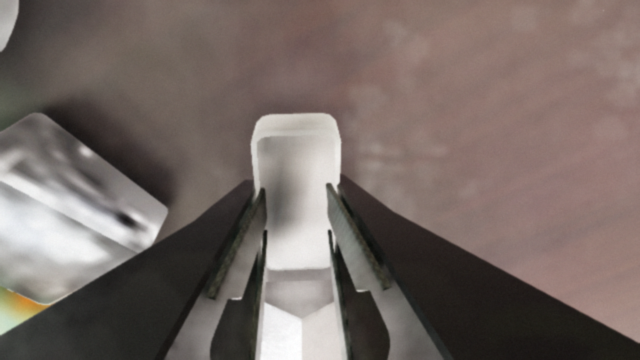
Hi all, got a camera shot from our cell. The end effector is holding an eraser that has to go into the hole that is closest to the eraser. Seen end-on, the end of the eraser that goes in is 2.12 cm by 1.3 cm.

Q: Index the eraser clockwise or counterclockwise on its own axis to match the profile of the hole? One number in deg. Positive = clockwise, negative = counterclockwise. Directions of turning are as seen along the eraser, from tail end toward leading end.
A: -1
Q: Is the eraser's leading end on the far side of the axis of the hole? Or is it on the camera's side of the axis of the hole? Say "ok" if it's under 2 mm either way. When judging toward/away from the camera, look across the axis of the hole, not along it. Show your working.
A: Leading end at (299,256), hole at (300,261)
Gap along the axis ≈ 5.8 mm
Pushed straight in, it lands at (299,270)
Its miss has a component of 8.4 px towards the camera
Scale that way ≈ 2.36 px/mm
Offset = 8.4 / 2.36 = 3.6 mm
Final answer: Camera's side
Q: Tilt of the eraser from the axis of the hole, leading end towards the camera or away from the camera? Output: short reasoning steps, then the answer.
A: If it were straight, the eraser would be seen about 46° from end-on
It's seen about 50° from end-on
Its tail end leans 50 - 46 = 4° away from the camera, so its leading end points towards the camera
Final answer: Towards
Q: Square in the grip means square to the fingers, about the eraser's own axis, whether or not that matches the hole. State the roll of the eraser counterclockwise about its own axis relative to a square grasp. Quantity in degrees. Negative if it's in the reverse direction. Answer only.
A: -1
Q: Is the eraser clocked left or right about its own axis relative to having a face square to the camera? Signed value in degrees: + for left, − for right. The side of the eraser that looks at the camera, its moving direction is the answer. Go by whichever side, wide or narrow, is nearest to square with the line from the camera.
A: 1
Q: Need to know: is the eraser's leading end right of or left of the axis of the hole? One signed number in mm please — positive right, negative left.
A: -0.1
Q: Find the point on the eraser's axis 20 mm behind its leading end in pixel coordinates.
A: (297,199)
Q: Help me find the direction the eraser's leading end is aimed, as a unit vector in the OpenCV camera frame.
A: [0.00, 0.88, 0.48]
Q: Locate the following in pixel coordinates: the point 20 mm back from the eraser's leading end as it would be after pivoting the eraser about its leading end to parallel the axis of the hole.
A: (299,201)
